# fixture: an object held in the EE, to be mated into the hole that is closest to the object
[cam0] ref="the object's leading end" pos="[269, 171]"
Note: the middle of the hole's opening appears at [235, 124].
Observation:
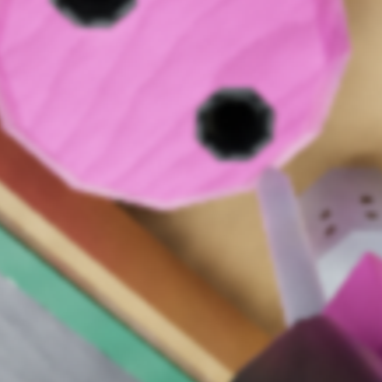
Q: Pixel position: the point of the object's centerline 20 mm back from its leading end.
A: [292, 258]
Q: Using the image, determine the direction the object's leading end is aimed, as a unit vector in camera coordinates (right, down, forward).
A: [-0.19, -0.35, 0.92]
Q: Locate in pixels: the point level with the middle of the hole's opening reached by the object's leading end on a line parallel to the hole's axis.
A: [264, 142]
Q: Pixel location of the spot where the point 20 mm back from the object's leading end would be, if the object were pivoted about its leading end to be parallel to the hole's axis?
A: [286, 262]
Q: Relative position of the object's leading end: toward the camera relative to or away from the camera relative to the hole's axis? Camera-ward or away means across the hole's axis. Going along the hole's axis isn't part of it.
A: Away
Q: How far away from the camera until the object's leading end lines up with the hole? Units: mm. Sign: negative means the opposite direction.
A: -3.0
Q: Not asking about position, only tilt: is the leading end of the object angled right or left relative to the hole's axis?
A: Left
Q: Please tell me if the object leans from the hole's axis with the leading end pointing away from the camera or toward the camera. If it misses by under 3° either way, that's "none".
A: none
